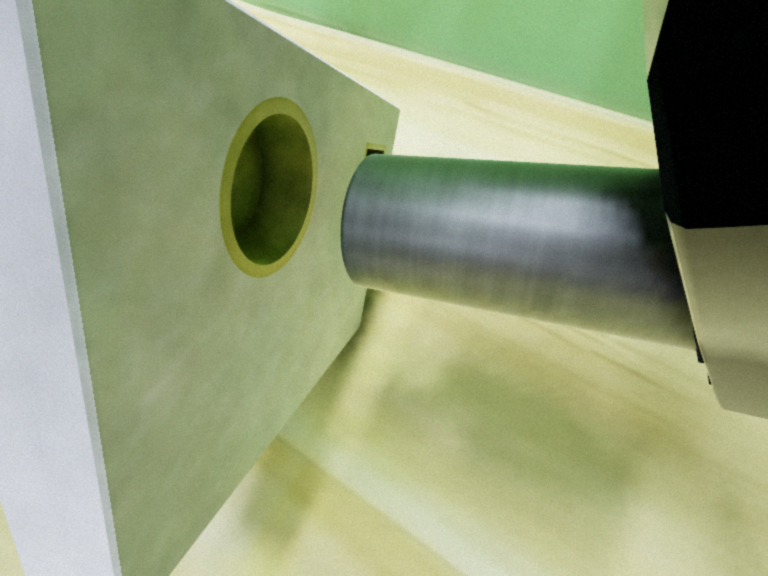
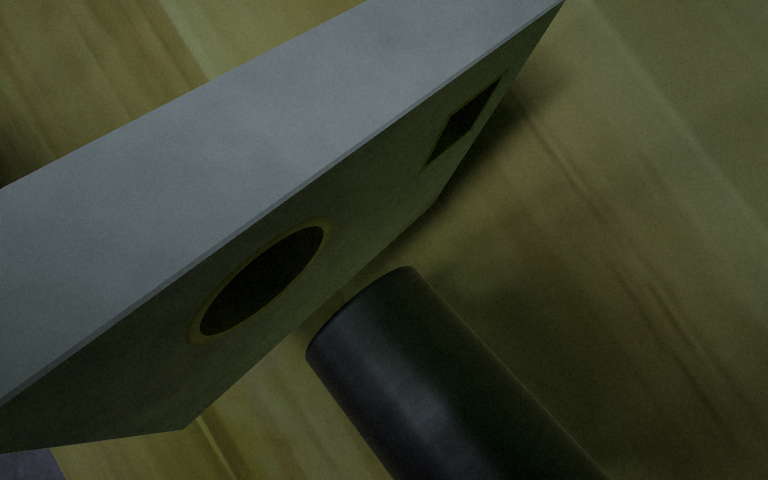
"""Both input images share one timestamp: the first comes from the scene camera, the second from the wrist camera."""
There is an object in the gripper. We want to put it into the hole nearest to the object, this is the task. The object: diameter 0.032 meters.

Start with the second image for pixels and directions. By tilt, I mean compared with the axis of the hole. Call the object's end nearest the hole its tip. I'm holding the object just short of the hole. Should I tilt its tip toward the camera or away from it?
Toward the camera.

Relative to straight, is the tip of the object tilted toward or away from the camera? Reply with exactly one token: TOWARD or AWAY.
AWAY

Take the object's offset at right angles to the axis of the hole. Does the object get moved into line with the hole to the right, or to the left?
left

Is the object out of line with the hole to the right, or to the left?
right

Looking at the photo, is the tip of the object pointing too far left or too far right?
It's pointing too far right.

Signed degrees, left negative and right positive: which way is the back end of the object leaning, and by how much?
-5°

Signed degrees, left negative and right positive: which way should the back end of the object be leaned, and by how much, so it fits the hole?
+5°

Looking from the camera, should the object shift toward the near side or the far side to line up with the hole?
Near side
